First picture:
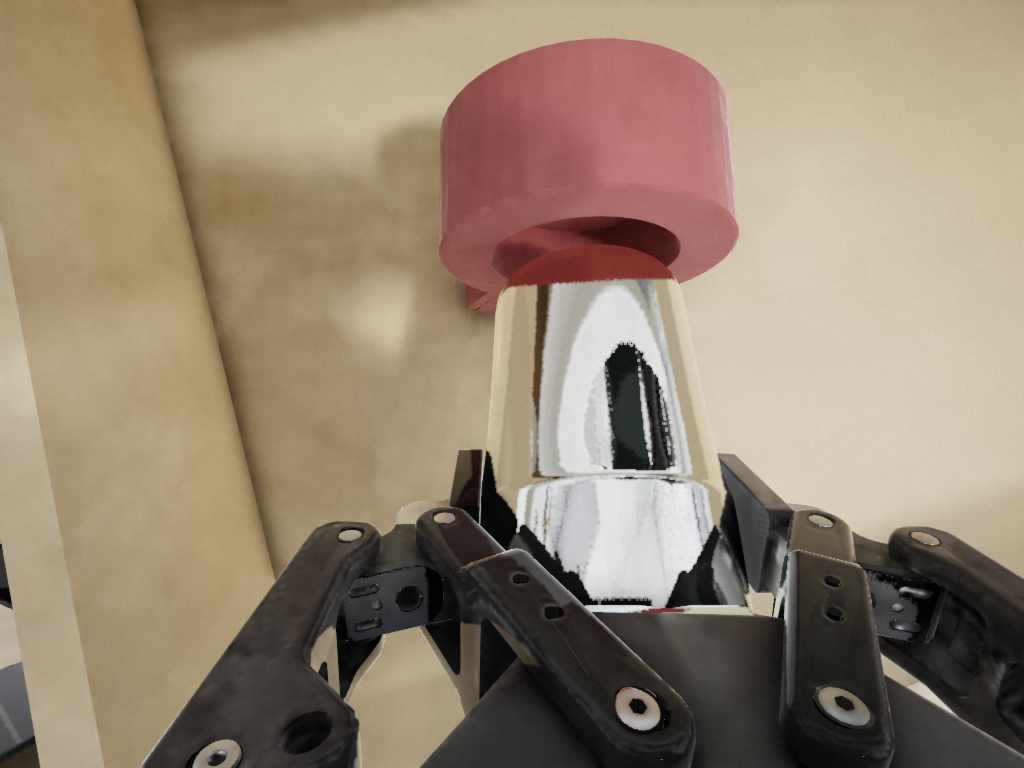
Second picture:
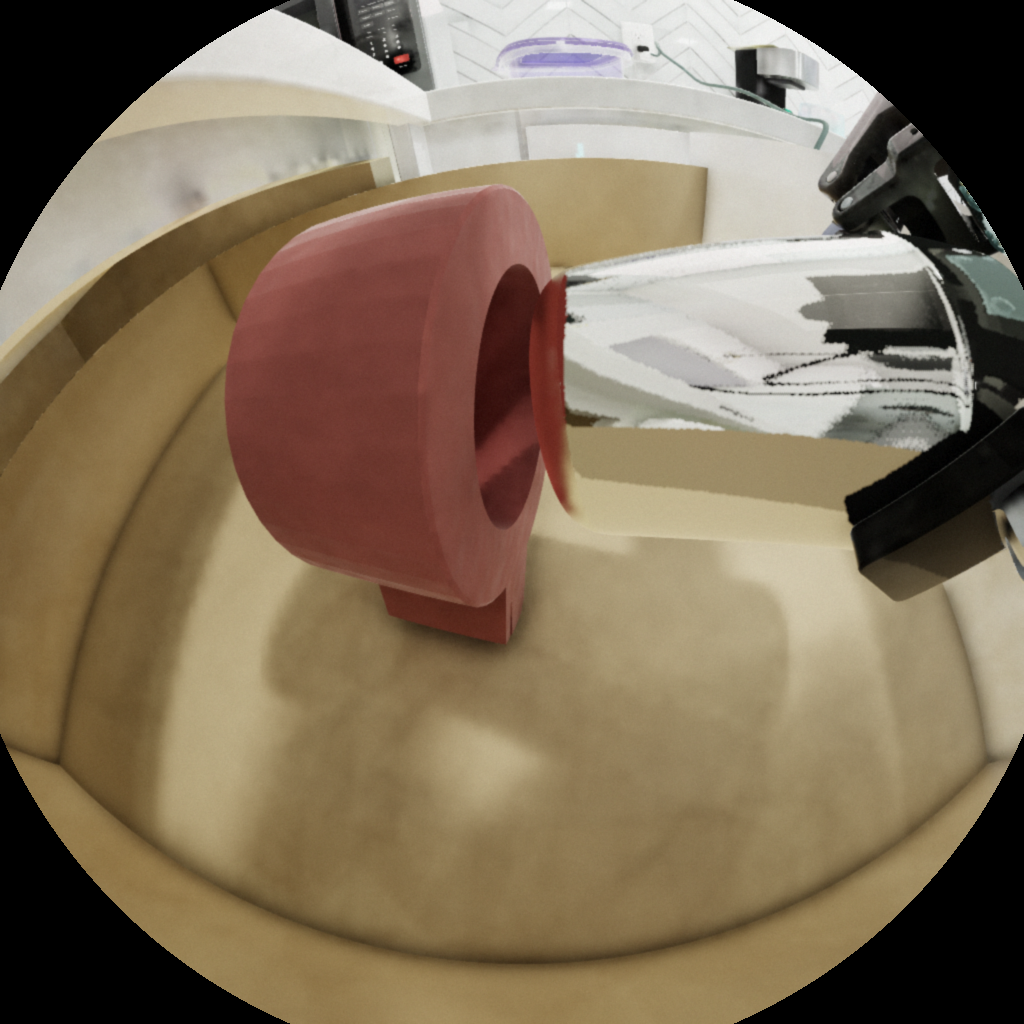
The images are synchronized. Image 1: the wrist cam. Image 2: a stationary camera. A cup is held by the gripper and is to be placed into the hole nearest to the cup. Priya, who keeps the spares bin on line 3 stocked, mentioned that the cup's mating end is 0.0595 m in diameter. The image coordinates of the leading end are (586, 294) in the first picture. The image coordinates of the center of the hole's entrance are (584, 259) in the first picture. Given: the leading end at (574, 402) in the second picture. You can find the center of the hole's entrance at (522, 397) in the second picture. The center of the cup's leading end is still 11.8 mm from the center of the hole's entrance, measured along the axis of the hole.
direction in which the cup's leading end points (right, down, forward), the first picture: [0.00, -0.91, 0.41]
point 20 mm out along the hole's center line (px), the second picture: (610, 405)
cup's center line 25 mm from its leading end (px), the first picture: (590, 363)
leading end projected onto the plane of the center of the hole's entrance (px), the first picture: (584, 259)
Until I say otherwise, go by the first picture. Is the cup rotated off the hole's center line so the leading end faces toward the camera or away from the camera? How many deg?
15° away
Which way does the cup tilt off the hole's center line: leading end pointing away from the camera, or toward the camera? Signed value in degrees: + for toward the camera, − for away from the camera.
-15
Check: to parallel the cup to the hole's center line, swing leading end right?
yes
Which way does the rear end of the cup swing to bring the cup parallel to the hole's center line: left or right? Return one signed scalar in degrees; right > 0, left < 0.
-2
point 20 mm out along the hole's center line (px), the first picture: (586, 318)
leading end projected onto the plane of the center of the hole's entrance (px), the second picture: (522, 397)
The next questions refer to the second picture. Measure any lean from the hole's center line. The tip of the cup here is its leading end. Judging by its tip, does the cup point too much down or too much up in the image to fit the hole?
down
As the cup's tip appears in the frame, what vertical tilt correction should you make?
Tip tilted up
